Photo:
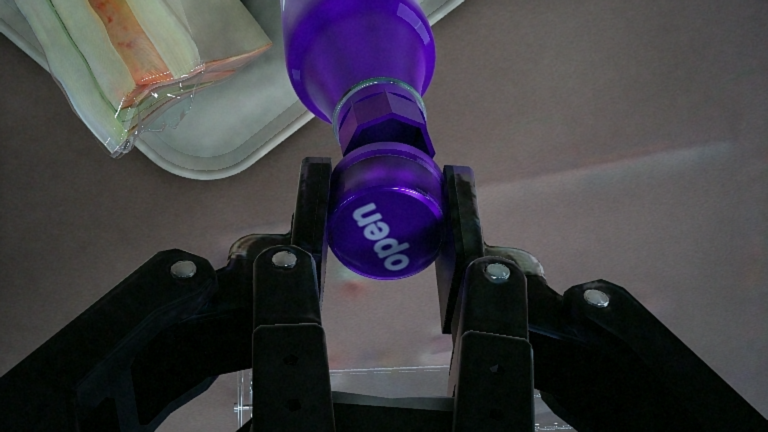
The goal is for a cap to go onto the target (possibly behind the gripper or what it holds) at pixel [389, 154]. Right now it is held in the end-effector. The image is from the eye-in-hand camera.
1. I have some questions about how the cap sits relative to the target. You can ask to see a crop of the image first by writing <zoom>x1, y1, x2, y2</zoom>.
<zoom>300, 90, 490, 280</zoom>
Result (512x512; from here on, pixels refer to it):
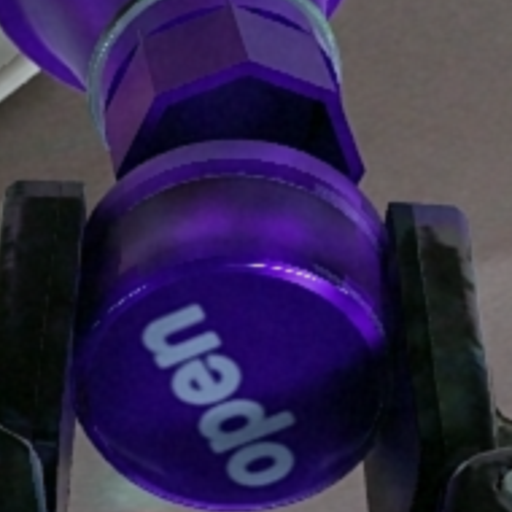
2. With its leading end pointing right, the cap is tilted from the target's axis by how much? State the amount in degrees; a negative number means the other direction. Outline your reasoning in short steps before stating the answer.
Leading end at (235, 279)
10 mm back along its center line: (234, 342)
If it were straight, that would be at (251, 341)
The difference has a component of 17.0 px left
At about 11.5 px/mm, that's 17.0 / 11.5 = 1.5 mm
Its back end leans asin(1.5 / 10) = 9° that way, so its leading end points right
=> 9
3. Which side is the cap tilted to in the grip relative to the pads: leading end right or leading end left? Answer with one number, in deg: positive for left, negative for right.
-1
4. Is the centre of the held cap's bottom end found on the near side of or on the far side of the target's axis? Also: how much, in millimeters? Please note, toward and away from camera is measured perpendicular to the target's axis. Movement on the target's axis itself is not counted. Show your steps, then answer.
Leading end at (235, 279), target at (242, 174)
Gap along the axis ≈ 13.2 mm
Pushed straight on, it lands at (215, 204)
Its miss has a component of 22.2 px to the far side
Scale that way ≈ 8.9 px/mm
Offset = 22.2 / 8.9 = 2.5 mm
=> 2.5 mm to the far side
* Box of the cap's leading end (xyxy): [75, 138, 396, 407]
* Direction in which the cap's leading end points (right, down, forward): [0.01, -0.58, 0.82]
